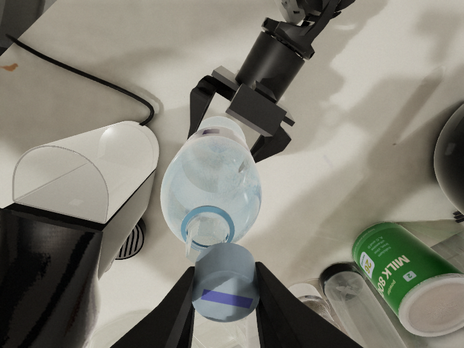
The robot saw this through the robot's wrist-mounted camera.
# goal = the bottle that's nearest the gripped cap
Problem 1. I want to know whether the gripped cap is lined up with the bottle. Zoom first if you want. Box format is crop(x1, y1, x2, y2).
crop(160, 200, 300, 340)
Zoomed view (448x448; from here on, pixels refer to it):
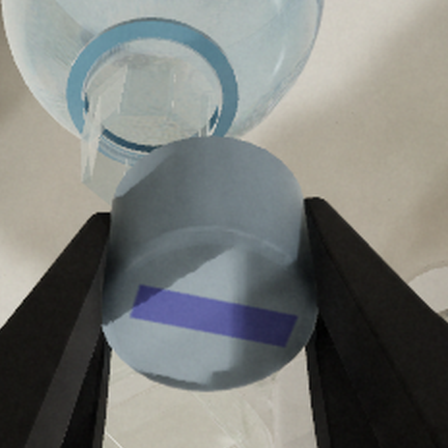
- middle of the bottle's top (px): (144,162)
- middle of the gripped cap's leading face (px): (208,216)
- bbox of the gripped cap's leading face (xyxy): [111, 136, 304, 289]
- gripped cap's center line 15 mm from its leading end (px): (209,303)
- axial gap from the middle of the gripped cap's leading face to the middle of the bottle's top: 15.2 mm
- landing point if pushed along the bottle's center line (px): (208,150)
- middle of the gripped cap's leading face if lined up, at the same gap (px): (136,230)
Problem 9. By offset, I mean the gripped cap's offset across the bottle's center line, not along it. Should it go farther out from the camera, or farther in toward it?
Farther out from the camera, 3.0 mm.
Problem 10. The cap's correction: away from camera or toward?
Away from the camera.
